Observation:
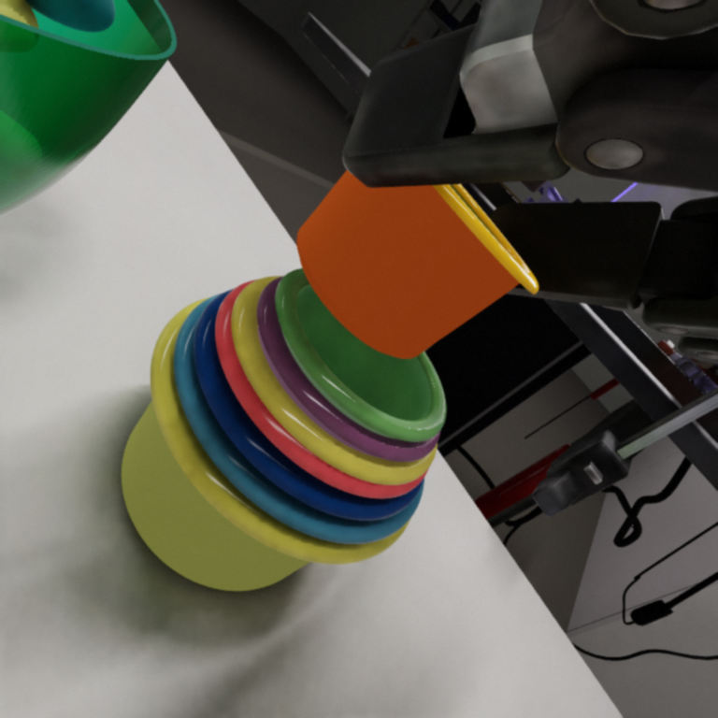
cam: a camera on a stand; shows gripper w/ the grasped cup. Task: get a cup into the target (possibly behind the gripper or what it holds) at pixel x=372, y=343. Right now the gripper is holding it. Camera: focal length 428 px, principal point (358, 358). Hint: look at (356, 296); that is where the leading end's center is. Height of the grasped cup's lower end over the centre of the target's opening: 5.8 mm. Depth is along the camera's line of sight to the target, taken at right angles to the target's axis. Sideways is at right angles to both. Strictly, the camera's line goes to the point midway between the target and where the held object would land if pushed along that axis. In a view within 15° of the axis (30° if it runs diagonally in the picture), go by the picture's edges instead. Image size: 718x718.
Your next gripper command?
Tilt the cup's rear end 4° to the left, pivoting on its leading end. Shift the cup 0.0111 m to the right and 0.0011 m nearer to the camera. Then push it straight in.
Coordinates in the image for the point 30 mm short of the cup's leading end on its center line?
(450, 208)
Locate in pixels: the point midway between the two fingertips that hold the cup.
(430, 201)
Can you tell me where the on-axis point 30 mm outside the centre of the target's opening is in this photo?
(459, 258)
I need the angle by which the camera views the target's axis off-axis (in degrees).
65°
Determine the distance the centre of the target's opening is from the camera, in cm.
10.9 cm
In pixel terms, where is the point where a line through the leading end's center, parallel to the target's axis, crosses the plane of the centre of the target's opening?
(342, 311)
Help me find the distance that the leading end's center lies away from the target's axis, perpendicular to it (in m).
0.0112 m
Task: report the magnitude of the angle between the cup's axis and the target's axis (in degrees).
4°
